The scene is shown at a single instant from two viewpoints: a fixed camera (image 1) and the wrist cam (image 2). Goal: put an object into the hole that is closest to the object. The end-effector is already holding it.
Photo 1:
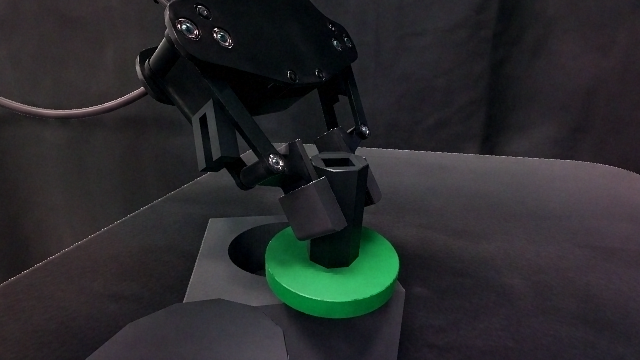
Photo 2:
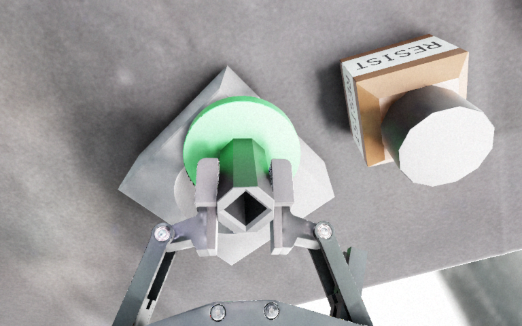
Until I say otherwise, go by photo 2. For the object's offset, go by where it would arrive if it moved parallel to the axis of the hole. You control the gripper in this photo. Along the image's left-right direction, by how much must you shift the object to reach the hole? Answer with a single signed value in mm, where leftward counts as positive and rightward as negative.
+5.1 mm

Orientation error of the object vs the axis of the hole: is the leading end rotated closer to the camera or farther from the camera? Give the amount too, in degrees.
Farther, 5 deg

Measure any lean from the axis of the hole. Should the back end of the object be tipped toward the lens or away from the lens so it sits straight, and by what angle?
Away from the lens, 5°

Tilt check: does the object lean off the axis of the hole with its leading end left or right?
Left

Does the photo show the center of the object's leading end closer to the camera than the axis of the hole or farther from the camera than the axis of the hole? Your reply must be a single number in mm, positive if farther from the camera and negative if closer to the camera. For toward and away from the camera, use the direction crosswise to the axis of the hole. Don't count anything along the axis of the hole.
-33.1

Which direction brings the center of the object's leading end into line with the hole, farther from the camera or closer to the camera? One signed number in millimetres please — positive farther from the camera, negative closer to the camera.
33.1
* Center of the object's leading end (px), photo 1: (331, 268)
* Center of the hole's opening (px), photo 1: (286, 245)
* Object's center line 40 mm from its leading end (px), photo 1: (337, 180)
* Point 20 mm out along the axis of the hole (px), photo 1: (286, 208)
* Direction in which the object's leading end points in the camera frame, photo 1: [-0.05, 0.92, 0.39]
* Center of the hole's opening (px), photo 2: (225, 196)
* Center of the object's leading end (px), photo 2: (242, 150)
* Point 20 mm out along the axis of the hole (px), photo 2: (221, 222)
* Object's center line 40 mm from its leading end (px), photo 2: (244, 198)
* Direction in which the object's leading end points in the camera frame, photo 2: [-0.08, -0.48, 0.87]
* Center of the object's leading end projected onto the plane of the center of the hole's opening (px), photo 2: (242, 146)
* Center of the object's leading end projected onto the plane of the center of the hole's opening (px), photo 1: (330, 276)

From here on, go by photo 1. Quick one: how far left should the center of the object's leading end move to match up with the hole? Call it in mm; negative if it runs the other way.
20.5
